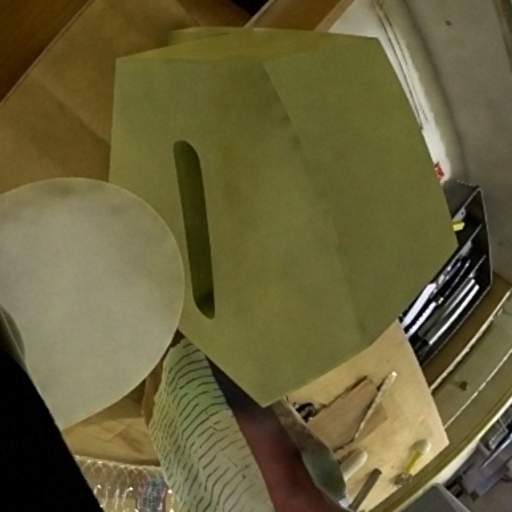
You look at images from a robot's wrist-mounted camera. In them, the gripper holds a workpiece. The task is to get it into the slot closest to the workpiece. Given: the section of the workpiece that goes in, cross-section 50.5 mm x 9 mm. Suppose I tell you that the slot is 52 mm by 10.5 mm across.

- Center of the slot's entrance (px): [197, 239]
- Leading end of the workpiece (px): [178, 259]
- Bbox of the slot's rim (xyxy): [173, 140, 214, 318]
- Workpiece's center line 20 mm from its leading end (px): [90, 304]
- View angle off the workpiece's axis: 65°
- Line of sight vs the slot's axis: 62°
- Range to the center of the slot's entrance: 10.5 cm
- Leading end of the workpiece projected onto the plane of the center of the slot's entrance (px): [233, 230]
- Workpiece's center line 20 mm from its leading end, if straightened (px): [89, 302]
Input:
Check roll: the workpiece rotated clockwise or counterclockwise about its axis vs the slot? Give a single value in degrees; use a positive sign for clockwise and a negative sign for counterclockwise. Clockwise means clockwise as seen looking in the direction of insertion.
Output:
-4
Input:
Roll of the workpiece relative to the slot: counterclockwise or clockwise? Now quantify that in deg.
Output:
4° counterclockwise
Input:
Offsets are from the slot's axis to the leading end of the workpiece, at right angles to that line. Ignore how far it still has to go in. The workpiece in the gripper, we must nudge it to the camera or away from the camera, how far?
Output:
Away from the camera, 16.7 mm.
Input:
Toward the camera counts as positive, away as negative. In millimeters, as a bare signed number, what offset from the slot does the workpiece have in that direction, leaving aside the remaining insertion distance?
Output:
16.7
